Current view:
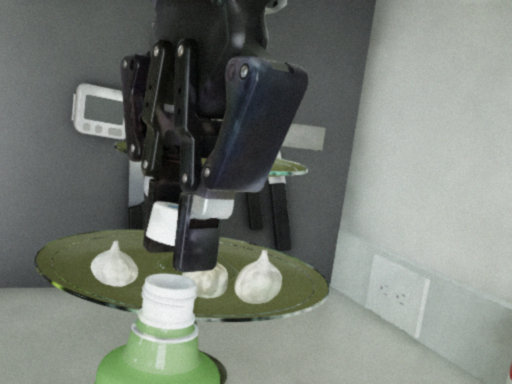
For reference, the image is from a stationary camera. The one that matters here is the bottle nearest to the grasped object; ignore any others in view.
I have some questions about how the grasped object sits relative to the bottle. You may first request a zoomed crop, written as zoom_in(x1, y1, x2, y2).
zoom_in(120, 210, 220, 310)
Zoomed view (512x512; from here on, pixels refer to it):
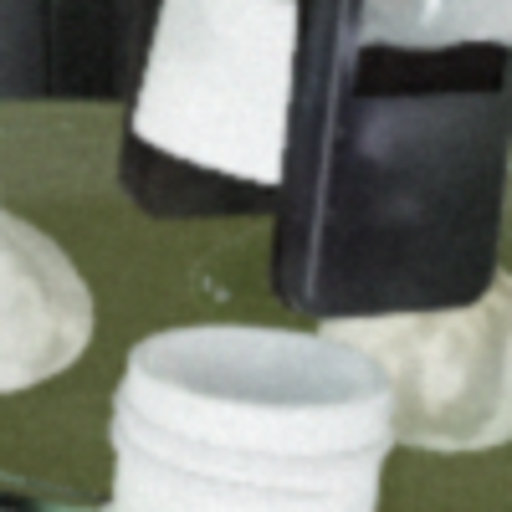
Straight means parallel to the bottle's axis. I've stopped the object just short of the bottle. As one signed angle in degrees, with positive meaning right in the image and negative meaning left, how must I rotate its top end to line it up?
-6°
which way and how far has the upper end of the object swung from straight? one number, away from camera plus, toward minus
+4°
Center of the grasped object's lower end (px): (284, 159)
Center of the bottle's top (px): (261, 363)
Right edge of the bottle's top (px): (392, 376)
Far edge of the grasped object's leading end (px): (286, 134)
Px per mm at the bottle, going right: 10.2
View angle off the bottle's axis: 72°
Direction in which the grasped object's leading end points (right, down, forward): [-0.24, 0.97, 0.06]
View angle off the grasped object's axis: 80°
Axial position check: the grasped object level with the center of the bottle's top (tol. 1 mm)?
No
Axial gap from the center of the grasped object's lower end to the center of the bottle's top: 20.9 mm
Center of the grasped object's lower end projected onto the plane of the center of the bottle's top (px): (260, 364)
